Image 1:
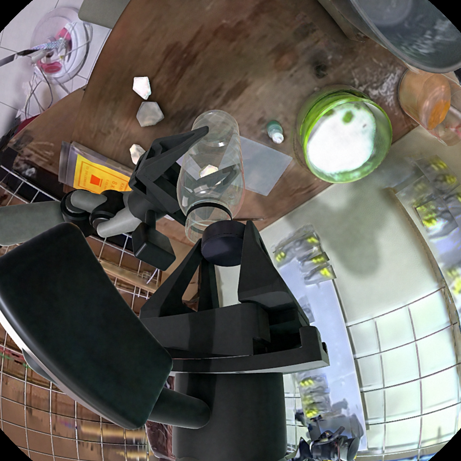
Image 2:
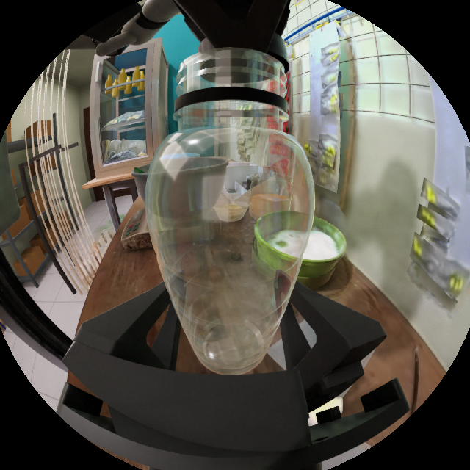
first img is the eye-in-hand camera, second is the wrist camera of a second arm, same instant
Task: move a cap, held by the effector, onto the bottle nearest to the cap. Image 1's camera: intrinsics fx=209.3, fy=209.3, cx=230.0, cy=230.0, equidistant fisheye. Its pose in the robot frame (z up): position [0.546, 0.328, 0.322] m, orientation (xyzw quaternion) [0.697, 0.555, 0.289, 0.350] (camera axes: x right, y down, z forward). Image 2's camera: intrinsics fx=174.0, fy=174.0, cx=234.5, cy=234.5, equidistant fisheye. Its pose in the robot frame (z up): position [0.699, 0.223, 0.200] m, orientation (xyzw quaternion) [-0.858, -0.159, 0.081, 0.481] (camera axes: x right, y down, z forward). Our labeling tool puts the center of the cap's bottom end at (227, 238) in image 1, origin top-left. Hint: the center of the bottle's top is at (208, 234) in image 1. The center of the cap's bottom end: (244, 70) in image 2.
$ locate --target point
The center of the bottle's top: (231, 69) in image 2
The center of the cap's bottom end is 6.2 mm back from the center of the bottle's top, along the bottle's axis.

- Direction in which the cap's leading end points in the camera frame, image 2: [0.09, 0.88, 0.46]
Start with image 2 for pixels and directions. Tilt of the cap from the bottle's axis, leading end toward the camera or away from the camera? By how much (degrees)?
Toward, 4.0°
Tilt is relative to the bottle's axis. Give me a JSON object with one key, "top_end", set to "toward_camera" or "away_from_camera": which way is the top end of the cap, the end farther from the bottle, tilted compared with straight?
{"top_end": "away_from_camera"}
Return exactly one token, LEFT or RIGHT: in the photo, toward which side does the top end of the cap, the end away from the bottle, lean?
LEFT
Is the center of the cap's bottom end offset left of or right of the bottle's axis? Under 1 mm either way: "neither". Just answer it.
Right
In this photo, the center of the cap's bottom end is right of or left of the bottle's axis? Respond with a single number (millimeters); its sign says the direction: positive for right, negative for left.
5.0
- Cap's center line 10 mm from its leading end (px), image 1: (227, 248)
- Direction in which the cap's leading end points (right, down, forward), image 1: [-0.02, -0.73, 0.68]
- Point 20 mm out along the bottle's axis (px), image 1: (207, 256)
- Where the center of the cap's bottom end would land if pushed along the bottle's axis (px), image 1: (227, 231)
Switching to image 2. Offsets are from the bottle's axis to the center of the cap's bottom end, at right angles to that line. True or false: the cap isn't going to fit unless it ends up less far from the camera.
True
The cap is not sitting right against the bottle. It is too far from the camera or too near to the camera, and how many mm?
Too far from the camera, by 15.0 mm.
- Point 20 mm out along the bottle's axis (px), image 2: (232, 29)
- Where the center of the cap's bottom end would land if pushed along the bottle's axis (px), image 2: (244, 82)
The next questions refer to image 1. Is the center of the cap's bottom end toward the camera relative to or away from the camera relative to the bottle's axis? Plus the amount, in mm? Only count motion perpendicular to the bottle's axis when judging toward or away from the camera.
Toward, 4.7 mm
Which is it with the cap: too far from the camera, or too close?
Too close to the camera, 4.7 mm.
